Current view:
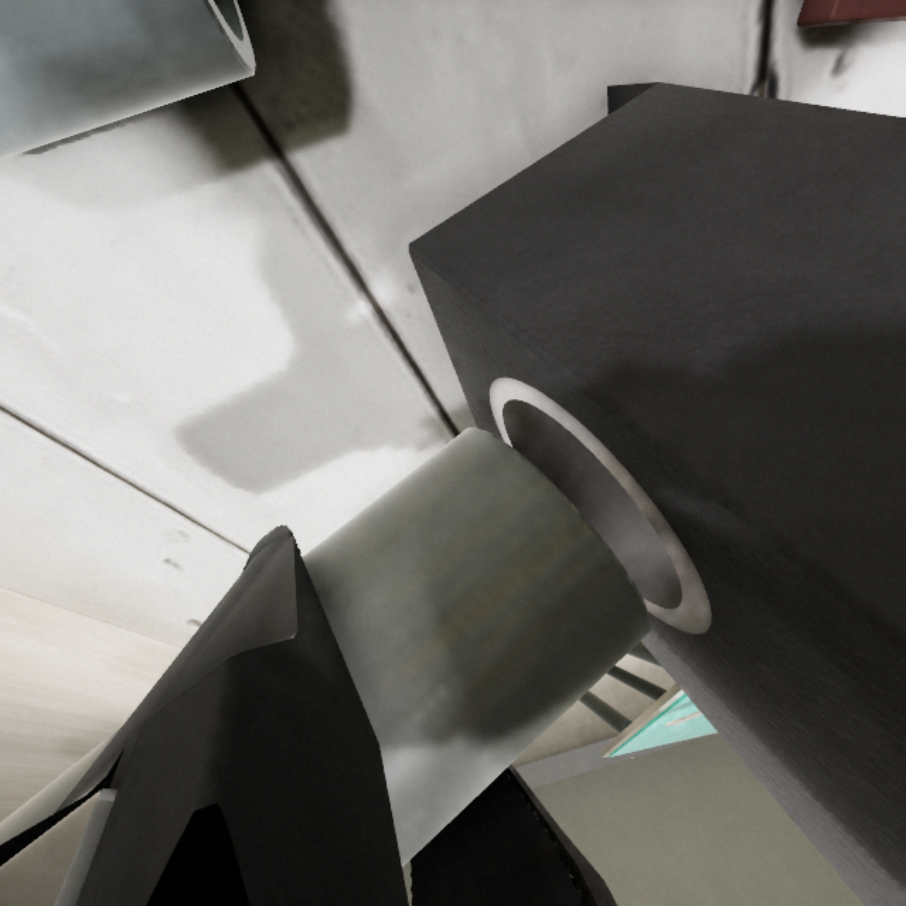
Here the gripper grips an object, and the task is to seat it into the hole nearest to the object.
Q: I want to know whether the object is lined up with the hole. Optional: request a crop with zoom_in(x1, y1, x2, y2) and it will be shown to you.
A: zoom_in(280, 350, 820, 890)
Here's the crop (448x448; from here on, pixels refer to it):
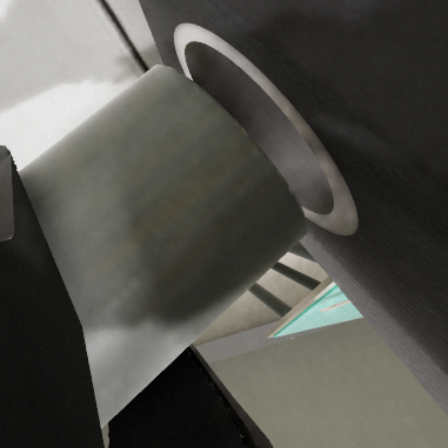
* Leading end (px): [220, 144]
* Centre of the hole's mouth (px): [245, 125]
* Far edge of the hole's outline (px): [229, 137]
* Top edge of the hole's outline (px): [184, 50]
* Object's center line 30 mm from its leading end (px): [73, 268]
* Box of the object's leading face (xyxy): [155, 63, 310, 233]
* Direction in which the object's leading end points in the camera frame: [0.78, -0.61, 0.13]
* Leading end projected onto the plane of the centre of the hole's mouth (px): [247, 123]
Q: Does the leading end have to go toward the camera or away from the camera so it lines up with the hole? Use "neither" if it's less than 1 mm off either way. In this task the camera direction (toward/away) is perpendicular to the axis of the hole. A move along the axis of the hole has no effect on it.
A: Away
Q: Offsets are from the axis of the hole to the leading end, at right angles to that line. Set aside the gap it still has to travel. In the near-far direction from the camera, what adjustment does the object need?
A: Move it farther from the camera.
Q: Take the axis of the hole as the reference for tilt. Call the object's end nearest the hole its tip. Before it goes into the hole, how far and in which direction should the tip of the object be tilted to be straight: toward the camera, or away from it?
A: 2° toward the camera
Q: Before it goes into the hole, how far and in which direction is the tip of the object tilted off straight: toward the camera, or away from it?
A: 2° away from the camera
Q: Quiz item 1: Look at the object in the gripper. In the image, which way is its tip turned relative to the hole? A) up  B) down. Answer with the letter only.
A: A
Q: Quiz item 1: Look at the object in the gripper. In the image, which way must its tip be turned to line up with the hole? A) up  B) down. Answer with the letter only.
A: B
